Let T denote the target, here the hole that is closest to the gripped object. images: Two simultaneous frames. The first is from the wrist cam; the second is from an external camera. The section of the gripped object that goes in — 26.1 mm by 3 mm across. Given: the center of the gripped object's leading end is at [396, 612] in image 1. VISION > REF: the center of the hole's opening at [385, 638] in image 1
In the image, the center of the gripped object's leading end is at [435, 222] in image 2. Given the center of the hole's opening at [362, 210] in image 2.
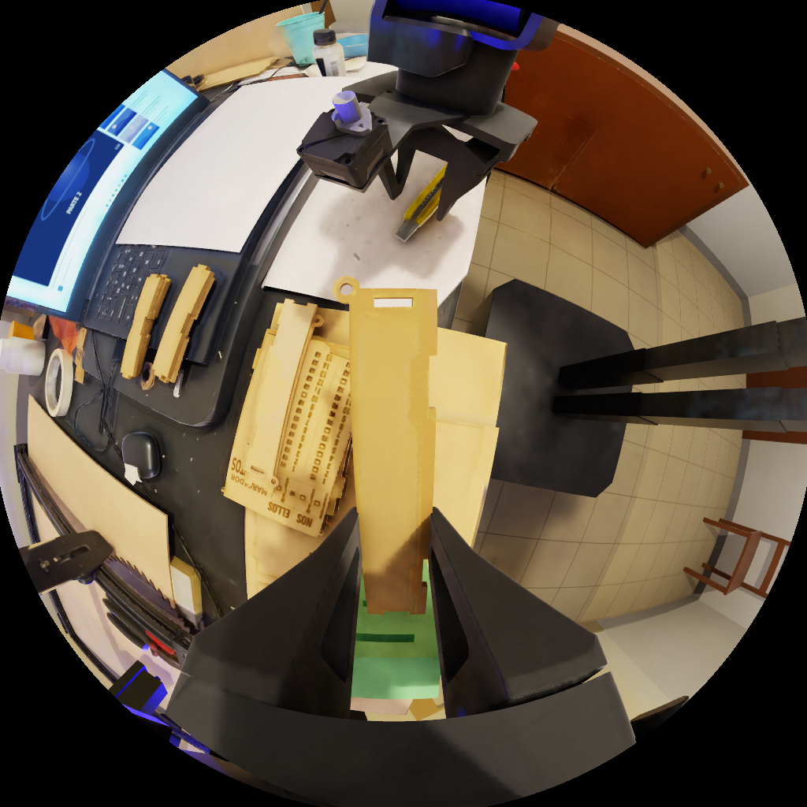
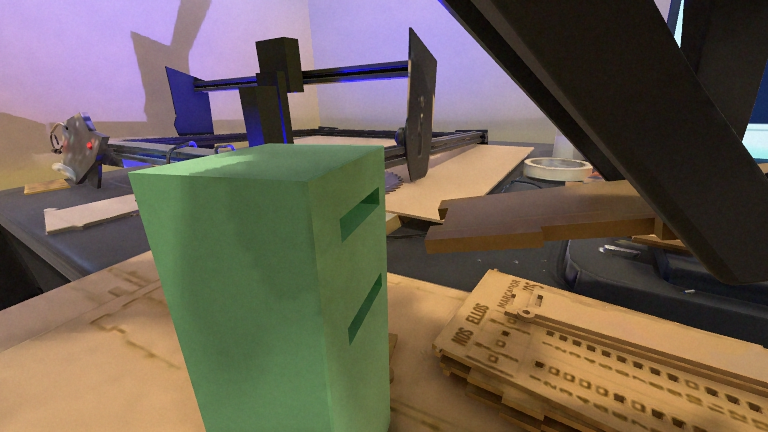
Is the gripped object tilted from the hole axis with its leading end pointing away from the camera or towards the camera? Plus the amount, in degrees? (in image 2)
away, 5°
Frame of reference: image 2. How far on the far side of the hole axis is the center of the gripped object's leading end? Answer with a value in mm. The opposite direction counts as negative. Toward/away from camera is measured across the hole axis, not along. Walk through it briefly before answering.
Image 2: leading end at [435, 222], hole at [362, 210]
Image 1: leading end at [396, 612], hole at [385, 638]
Let g be the gap along the axis, d the offset away from image 2's camera, and s the offset downward in image 2
s ≈ 1.6 mm
In image 2 it looks 16.3 mm out along the axis: 0.94 g + 0.33 d = 16.3
In image 1 it looks 5.8 mm across the axis (right is positive): -0.9 d + 0.44 s = 5.8
Solving: g = 19.3 mm, d = -5.7 mm
Answer: -5.7
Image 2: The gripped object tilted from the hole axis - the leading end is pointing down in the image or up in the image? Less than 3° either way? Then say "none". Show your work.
Leading end at [435, 222]
30 mm back along its center line: [590, 208]
If it were straight, that would be at [586, 234]
The difference has a component of 26.0 px up in the image
At about 5.13 px/mm, that's 26.0 / 5.13 = 5.1 mm
Its rear end leans asin(5.1 / 30) = 10° that way, so its leading end points down in the image
Answer: down
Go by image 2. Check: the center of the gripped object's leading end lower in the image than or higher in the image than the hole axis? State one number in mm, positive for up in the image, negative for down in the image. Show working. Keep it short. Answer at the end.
Leading end at [435, 222], hole at [362, 210]
Gap along the axis ≈ 19.3 mm
Pushed straight in, it lands at [354, 216]
Its miss has a component of 6.4 px down in the image
Scale that way ≈ 4.01 px/mm
Offset = 6.4 / 4.01 = 1.6 mm
Answer: -1.6
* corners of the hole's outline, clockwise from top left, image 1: [356, 633], [414, 634], [415, 642], [354, 640]
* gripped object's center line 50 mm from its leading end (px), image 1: [394, 528]
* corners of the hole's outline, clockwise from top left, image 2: [339, 219], [379, 186], [379, 204], [341, 244]
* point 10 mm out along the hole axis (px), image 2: [400, 213]
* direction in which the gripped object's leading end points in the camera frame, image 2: [-0.93, 0.10, 0.34]
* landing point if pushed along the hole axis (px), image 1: [397, 639]
